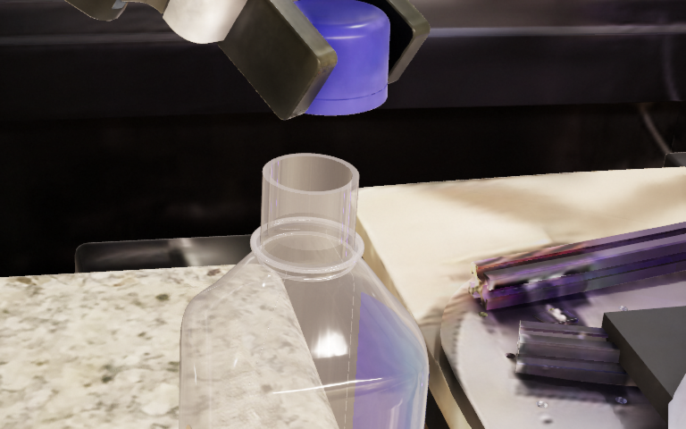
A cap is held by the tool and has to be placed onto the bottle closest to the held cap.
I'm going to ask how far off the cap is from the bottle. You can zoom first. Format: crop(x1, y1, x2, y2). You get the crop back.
crop(210, 0, 480, 270)
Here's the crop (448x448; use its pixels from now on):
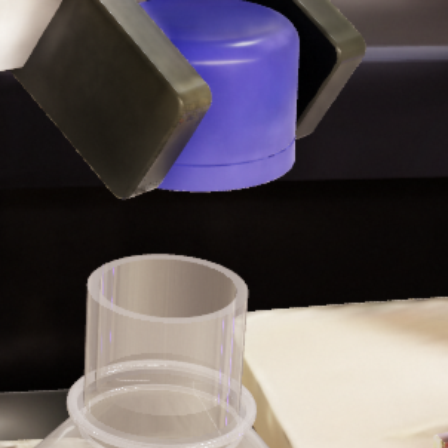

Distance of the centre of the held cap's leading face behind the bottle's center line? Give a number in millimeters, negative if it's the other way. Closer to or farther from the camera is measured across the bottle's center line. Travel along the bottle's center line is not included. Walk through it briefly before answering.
Bottom at (196, 158), bottle at (167, 287)
Gap along the axis ≈ 21.1 mm
Pushed straight on, it lands at (189, 283)
Its miss has a component of 5.1 px away from the viewer
Scale that way ≈ 2.7 px/mm
Offset = 5.1 / 2.7 = 1.9 mm
Answer: +1.9

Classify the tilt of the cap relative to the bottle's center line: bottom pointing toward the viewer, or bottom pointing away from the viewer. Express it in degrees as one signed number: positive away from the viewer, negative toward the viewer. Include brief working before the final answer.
If it were straight, the cap would be seen about 68° from end-on
It's seen about 71° from end-on
Its tail end leans 71 - 68 = 3° away from the viewer, so its bottom points toward the viewer
Answer: -3
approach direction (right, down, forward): [-0.06, 0.89, 0.45]
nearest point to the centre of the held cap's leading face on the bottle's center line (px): (175, 162)
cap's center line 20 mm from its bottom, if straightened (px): (204, 34)
